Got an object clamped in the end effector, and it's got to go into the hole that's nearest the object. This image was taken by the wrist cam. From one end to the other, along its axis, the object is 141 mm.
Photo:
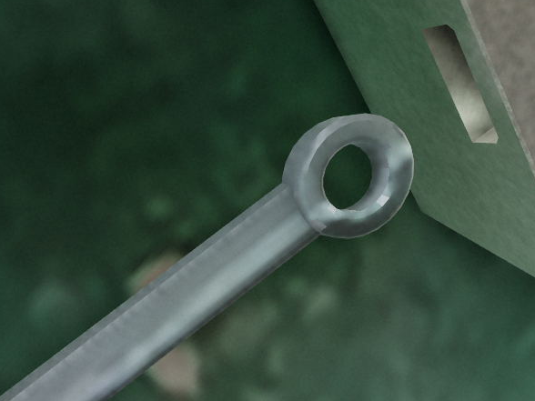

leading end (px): (400, 138)
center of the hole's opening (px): (462, 88)
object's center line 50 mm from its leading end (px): (118, 352)
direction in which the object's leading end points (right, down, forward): [0.80, -0.60, 0.02]
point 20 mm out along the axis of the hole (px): (345, 174)
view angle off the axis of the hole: 67°
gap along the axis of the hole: 9.2 mm
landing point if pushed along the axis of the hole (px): (451, 100)

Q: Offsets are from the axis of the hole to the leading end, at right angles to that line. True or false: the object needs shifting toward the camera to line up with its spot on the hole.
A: True

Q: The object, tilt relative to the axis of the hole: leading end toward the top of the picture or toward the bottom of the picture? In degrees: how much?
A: up, 1°

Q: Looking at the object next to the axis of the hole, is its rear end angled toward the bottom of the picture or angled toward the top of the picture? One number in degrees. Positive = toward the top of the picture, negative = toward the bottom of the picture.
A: -1

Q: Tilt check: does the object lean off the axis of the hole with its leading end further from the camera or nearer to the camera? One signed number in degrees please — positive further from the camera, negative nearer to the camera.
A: -1
